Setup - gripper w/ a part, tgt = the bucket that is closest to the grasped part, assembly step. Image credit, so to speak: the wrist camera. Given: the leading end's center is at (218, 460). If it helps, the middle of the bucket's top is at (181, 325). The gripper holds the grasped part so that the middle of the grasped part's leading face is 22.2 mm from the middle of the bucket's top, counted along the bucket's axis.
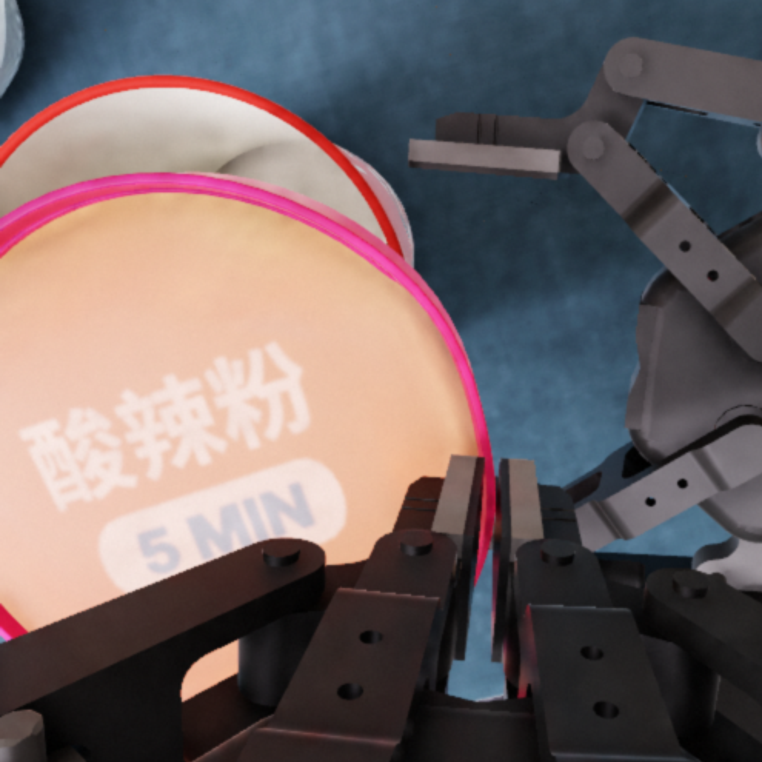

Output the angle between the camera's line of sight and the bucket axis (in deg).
26
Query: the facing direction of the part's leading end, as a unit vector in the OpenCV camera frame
[0.01, -0.24, 0.97]
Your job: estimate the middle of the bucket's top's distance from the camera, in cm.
20.2 cm
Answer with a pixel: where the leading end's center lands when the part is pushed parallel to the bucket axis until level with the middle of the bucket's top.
(250, 425)
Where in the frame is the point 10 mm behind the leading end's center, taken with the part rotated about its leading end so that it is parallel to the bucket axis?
(201, 479)
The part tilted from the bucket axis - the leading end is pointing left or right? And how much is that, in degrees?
0 degrees
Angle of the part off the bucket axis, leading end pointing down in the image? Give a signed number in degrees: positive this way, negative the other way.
1
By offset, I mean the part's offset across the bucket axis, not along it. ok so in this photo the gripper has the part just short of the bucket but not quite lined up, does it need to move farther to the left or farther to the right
farther to the left
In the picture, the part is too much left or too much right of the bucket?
Too much right
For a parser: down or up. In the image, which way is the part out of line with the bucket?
down
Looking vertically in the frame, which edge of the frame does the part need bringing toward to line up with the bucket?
The top edge
